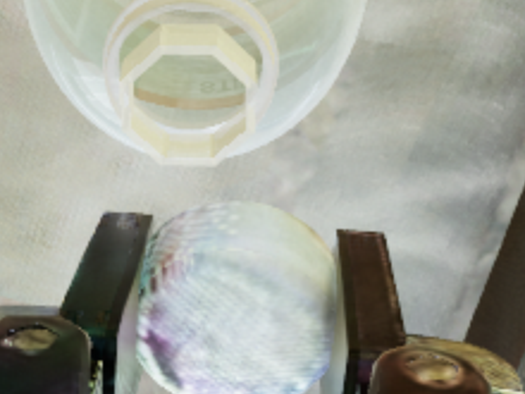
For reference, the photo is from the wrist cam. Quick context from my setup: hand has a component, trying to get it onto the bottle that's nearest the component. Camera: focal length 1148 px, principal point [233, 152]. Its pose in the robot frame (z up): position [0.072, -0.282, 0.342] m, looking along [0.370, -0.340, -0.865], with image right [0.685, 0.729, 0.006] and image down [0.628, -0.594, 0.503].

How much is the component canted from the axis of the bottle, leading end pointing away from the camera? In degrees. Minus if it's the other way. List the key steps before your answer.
Leading end at [237, 284]
10 mm back along its center line: [233, 334]
If it were straight, that would be at [238, 333]
The difference has a component of 1.4 px away from the camera
At about 6.36 px/mm, that's 1.4 / 6.36 = 0.2 mm
Its back end leans asin(0.2 / 10) = 1° that way, so its leading end points towards the camera
=> -1

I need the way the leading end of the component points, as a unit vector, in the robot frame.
[0.03, 0.06, -1.00]

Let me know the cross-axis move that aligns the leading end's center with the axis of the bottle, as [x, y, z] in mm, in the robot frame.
[-12.6, 2.1, 0.0]

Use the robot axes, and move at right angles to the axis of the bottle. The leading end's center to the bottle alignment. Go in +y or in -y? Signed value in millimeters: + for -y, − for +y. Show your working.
Move right ≈ -7.4 mm, along [0.70, 0.71, 0.00]
Move away from the camera ≈ -10.5 mm, along [0.71, -0.70, 0.00]
y: -7.4 × 0.71 + -10.5 × -0.7 = 2.1 mm
=> -2.1

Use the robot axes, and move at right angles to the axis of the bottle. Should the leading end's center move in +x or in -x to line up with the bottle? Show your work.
Move right ≈ -7.4 mm, along [0.70, 0.71, 0.00]
Move away from the camera ≈ -10.5 mm, along [0.71, -0.70, 0.00]
x: -7.4 × 0.7 + -10.5 × 0.71 = -12.6 mm
=> -x

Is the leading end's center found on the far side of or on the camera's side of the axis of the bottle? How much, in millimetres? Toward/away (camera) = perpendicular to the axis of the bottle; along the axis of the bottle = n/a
10.5 mm to the far side
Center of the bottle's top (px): [188, 107]
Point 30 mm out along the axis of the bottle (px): [181, 219]
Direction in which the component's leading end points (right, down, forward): [0.06, -0.52, 0.85]
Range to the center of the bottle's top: 17.1 cm
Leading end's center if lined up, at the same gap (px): [181, 216]
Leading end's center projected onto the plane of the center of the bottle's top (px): [235, 169]
